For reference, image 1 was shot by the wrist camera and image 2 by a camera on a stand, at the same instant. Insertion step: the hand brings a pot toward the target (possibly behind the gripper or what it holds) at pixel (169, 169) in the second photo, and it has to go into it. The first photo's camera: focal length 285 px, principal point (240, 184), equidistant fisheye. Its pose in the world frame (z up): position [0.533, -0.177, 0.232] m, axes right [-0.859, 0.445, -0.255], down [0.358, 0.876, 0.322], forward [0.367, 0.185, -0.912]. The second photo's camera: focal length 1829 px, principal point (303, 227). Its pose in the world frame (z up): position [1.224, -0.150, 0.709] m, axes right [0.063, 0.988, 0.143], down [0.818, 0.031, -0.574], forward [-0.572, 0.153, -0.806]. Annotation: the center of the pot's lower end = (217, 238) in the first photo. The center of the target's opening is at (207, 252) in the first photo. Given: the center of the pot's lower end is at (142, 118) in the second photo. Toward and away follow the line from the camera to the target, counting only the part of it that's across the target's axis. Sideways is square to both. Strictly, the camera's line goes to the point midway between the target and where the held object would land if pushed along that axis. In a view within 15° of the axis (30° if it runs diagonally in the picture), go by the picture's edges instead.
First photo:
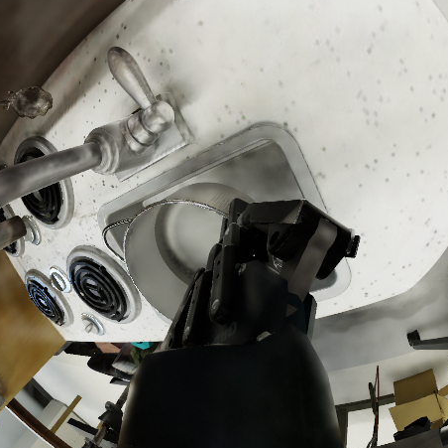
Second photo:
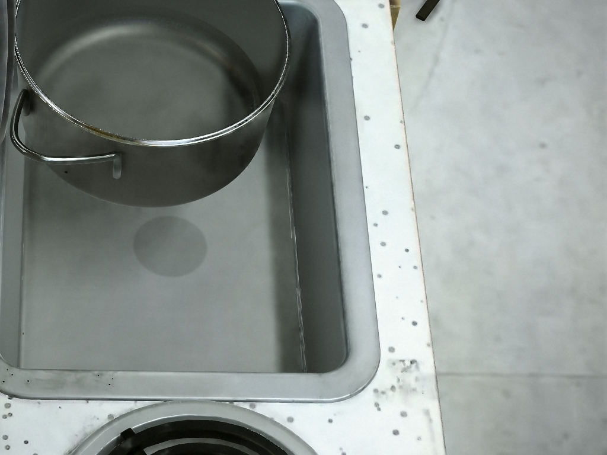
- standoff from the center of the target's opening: 8.9 mm
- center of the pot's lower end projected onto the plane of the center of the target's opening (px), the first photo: (220, 234)
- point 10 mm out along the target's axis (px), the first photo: (203, 257)
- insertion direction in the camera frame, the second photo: [-0.14, 0.57, 0.81]
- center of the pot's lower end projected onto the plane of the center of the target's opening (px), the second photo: (141, 129)
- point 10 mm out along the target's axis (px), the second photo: (171, 157)
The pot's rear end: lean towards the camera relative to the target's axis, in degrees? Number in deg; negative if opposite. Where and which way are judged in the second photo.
0
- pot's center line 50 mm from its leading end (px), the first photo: (197, 268)
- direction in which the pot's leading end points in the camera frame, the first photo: [0.25, -0.33, 0.91]
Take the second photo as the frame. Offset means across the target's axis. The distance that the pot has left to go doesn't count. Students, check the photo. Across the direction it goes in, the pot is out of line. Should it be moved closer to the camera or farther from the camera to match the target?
Closer
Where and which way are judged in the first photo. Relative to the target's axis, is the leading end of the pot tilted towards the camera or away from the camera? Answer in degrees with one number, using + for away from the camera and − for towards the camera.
0
